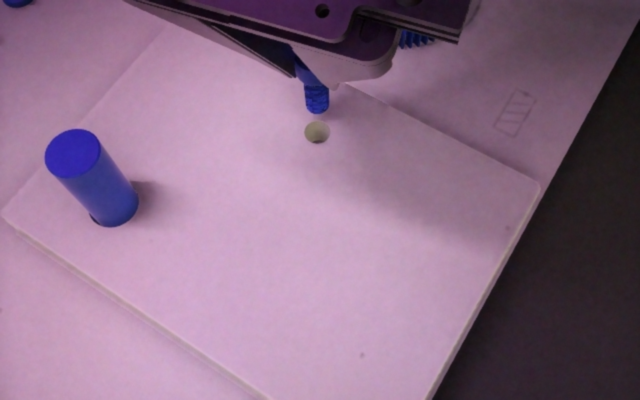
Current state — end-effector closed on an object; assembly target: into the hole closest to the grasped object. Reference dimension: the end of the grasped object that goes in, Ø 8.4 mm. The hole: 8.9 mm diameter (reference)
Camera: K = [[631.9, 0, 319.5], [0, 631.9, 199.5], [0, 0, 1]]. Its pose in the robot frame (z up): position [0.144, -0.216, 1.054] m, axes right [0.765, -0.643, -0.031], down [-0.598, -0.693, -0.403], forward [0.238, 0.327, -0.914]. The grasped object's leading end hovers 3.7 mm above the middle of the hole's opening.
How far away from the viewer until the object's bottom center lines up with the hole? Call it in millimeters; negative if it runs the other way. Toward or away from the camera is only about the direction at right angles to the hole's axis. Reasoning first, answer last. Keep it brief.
Bottom at [317, 104], hole at [317, 131]
Gap along the axis ≈ 3.7 mm
Pushed straight in, it lands at [317, 109]
Its miss has a component of 22.1 px away from the viewer
Scale that way ≈ 2.45 px/mm
Offset = 22.1 / 2.45 = 9.0 mm
So: -9.0
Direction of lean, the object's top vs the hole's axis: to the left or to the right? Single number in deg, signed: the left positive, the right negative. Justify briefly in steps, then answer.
Bottom at [317, 104]
10 mm back along its center line: [316, 87]
If it were straight, that would be at [316, 87]
The difference has a component of 0.1 px to the left
At about 2.98 px/mm, that's 0.1 / 2.98 = 0.0 mm
Its top leans asin(0.0 / 10) = 0° that way
So: 0
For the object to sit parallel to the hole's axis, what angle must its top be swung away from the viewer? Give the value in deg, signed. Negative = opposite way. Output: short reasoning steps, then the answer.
Bottom at [317, 104]
10 mm back along its center line: [316, 87]
If it were straight, that would be at [316, 87]
The difference has a component of 0.0 px away from the viewer
At about 2.52 px/mm, that's 0.0 / 2.52 = 0.0 mm
Its top leans asin(0.0 / 10) = 0° that way
So: 0
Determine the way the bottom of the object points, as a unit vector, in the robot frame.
[0.00, 0.00, -1.00]
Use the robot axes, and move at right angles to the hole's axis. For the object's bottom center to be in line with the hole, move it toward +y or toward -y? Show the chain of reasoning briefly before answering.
Move to the right ≈ -0.7 mm, along [0.80, -0.60, 0.00]
Move away from the viewer ≈ -9.0 mm, along [0.60, 0.80, 0.00]
y: -0.7 × -0.6 + -9.0 × 0.8 = -6.8 mm
So: -y
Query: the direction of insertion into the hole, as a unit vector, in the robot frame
[0.00, 0.00, -1.00]
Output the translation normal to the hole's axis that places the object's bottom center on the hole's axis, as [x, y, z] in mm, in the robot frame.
[-5.9, -6.8, 0.0]
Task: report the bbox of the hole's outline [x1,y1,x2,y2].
[304, 120, 330, 143]
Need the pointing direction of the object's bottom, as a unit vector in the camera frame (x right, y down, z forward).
[0.03, 0.40, 0.91]
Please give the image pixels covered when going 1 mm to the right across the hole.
2.9
